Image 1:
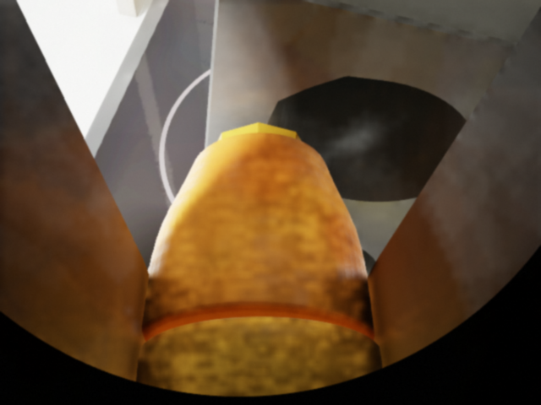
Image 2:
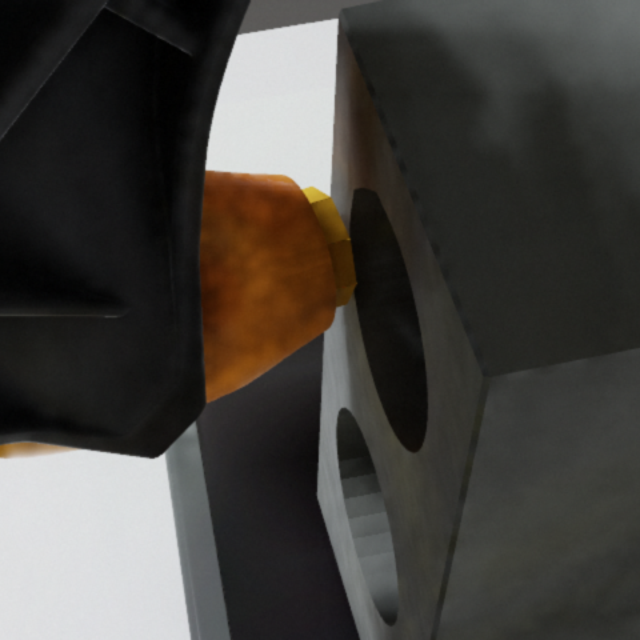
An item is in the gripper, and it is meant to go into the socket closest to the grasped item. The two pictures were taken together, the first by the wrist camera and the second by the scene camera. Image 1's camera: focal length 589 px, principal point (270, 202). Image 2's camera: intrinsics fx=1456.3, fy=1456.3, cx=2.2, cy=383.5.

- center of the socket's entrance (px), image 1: (365, 148)
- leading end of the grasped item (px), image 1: (259, 153)
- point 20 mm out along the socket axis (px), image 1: (355, 243)
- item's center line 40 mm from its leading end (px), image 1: (255, 361)
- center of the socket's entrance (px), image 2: (385, 318)
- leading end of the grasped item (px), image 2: (330, 245)
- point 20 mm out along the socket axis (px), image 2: (246, 345)
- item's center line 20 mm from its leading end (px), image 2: (206, 279)
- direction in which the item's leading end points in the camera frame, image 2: [0.96, -0.27, 0.09]
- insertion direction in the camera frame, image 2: [0.98, -0.19, -0.05]
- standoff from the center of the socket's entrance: 3 mm
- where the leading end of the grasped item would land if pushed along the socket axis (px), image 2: (348, 241)
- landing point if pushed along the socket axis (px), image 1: (262, 141)
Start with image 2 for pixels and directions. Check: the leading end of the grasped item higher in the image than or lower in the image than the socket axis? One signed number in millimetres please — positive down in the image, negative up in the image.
-12
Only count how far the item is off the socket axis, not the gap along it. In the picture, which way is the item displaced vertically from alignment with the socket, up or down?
Up
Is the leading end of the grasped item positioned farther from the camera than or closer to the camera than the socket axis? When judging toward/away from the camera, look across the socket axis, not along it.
farther
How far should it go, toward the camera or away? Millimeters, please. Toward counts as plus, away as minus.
+15 mm
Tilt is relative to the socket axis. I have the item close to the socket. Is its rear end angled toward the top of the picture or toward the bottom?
Bottom
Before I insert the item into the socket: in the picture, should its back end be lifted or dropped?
Lifted
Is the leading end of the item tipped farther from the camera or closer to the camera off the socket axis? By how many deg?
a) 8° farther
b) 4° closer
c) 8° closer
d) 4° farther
a
